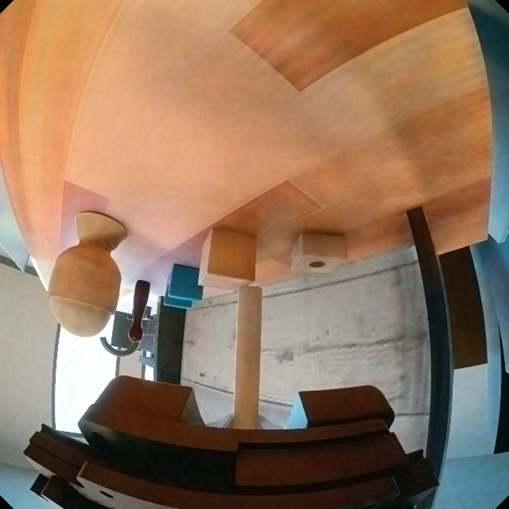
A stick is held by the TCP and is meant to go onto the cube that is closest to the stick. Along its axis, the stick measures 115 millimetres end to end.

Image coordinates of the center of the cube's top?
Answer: x=224, y=283
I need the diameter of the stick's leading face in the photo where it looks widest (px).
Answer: 24 px
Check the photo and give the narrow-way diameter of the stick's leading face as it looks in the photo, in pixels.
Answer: 5 px
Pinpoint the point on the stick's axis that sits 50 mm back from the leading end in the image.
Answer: x=248, y=367
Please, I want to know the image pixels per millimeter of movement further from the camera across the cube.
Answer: 0.4
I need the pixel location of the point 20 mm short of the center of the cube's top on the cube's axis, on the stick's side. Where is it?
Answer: x=222, y=315
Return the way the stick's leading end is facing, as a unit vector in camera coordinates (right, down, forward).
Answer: [0.02, -0.94, 0.34]
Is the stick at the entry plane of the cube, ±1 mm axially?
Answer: Yes
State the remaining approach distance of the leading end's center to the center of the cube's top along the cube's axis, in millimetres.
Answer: 0.9 mm
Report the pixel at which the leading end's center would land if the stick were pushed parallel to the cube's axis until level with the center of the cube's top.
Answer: x=250, y=287
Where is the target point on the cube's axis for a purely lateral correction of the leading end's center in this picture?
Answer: x=224, y=285
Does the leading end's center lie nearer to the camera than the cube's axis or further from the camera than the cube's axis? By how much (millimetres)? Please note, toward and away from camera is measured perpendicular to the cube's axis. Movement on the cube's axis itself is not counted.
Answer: Unclear from this view: probably between 4.0 mm nearer and 6.0 mm further. I'd look again from closer, or from another side.
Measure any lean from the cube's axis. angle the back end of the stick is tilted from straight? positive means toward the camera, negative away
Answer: -4°
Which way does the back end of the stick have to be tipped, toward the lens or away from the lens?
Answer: Toward the lens
